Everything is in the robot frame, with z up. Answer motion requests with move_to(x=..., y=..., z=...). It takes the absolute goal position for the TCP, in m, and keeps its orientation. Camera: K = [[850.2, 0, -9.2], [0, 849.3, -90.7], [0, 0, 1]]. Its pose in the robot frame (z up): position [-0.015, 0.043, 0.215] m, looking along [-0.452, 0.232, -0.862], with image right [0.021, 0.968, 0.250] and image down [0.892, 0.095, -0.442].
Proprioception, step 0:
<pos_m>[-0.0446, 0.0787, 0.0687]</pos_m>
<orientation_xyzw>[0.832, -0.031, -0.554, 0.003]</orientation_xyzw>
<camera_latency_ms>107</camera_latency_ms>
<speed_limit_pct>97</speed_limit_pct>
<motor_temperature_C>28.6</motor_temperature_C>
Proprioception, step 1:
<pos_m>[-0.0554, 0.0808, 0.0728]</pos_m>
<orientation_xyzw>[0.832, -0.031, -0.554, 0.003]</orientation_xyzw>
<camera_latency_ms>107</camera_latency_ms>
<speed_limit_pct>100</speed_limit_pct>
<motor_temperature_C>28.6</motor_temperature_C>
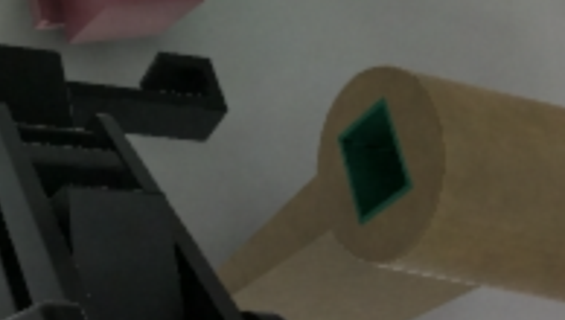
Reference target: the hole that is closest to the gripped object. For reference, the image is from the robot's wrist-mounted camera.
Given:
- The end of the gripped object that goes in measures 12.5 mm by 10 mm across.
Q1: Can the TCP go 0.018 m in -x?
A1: move_to(x=-0.0734, y=0.0808, z=0.0728)
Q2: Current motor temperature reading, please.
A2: 28.6 C
